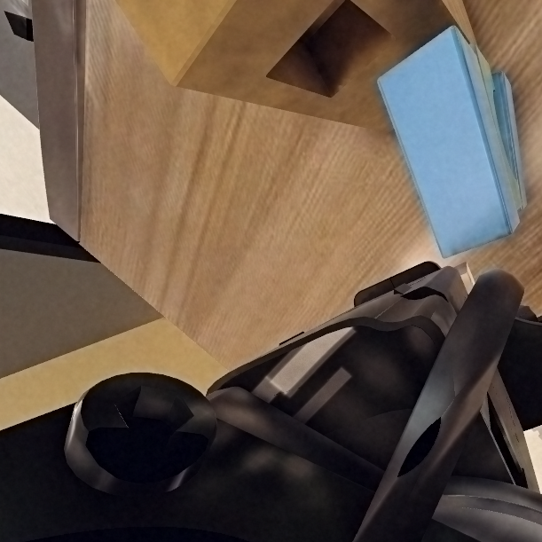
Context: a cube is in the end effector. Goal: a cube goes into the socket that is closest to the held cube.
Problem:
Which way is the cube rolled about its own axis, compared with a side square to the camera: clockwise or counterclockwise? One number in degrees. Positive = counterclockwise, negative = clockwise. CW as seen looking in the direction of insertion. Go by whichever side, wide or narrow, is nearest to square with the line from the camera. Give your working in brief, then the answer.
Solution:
Across its leading end, its midline runs from (403, 295) to (466, 265)
Square to the camera, that would run from (403, 297) to (466, 265)
So it's rolled about 9° counterclockwise
Answer: 9
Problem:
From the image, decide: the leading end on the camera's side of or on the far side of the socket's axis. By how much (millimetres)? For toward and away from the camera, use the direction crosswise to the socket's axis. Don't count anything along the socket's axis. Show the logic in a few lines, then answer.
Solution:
Leading end at (434, 281), socket at (335, 56)
Gap along the axis ≈ 80.6 mm
Pushed straight in, it lands at (325, 57)
Its miss has a component of 4.0 px towards the camera
Scale that way ≈ 1.92 px/mm
Offset = 4.0 / 1.92 = 2.1 mm
Answer: 2.1 mm to the camera's side
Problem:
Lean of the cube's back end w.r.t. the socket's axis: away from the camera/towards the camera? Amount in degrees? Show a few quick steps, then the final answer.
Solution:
Leading end at (434, 281)
10 mm back along its center line: (444, 302)
If it were straight, that would be at (444, 302)
The difference has a component of 0.0 px towards the camera
At about 0.51 px/mm, that's 0.0 / 0.51 = 0.0 mm
Its back end leans asin(0.0 / 10) = 0° that way
Answer: 0°
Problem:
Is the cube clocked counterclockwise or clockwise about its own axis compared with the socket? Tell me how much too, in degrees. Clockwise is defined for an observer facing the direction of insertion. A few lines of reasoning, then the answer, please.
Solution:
Across its leading end, its midline runs from (403, 295) to (466, 265)
Matched to the socket, that would run from (406, 292) to (465, 268)
So it's rolled about 17° clockwise
Answer: 17° clockwise
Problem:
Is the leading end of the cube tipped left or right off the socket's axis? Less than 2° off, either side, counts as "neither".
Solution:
neither
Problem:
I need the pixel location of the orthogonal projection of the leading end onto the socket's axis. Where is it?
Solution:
(440, 277)
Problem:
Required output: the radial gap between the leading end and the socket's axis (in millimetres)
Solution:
3.5
